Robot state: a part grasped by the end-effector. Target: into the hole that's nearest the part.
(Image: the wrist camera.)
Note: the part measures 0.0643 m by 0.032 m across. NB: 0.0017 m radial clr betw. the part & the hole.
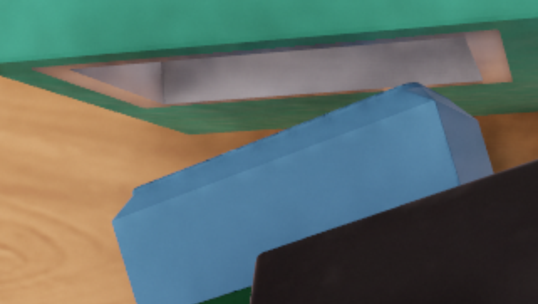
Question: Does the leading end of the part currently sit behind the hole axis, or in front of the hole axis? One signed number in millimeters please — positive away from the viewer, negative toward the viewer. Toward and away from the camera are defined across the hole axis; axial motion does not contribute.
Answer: 3.7
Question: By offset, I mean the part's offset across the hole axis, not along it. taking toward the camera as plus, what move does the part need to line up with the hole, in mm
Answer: +3.7 mm
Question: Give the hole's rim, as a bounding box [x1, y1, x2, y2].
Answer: [68, 36, 483, 104]
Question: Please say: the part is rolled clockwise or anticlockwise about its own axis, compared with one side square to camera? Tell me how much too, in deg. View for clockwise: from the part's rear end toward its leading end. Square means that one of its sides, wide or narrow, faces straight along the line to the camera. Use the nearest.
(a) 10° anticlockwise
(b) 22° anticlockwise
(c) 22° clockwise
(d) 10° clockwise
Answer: b
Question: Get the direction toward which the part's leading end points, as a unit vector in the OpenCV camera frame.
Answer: [-0.29, -0.96, -0.01]
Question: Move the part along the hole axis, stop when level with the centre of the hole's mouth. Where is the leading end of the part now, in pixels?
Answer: (290, 79)
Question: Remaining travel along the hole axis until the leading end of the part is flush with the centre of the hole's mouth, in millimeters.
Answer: 12.0 mm
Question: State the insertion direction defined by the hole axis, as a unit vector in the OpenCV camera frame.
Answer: [-0.04, -1.00, -0.05]
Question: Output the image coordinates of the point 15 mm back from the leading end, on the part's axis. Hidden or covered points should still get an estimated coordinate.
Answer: (316, 220)
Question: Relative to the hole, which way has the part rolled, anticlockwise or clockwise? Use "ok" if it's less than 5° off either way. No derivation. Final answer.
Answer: Anticlockwise
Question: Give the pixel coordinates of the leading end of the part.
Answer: (292, 144)
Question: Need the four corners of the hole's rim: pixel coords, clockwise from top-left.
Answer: (68, 69), (464, 36), (483, 80), (162, 104)
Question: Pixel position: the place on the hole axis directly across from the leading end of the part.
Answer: (294, 141)
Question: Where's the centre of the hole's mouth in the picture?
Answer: (291, 75)
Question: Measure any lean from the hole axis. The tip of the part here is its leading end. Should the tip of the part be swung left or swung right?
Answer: It should be swung right.
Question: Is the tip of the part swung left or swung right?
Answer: It's swung left.
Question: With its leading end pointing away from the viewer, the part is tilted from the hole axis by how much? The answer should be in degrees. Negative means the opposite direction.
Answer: 4
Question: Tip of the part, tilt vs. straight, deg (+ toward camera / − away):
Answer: -4°
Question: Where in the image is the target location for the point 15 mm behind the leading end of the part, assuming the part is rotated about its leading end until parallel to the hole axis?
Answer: (296, 224)
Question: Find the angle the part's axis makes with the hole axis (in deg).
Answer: 15°
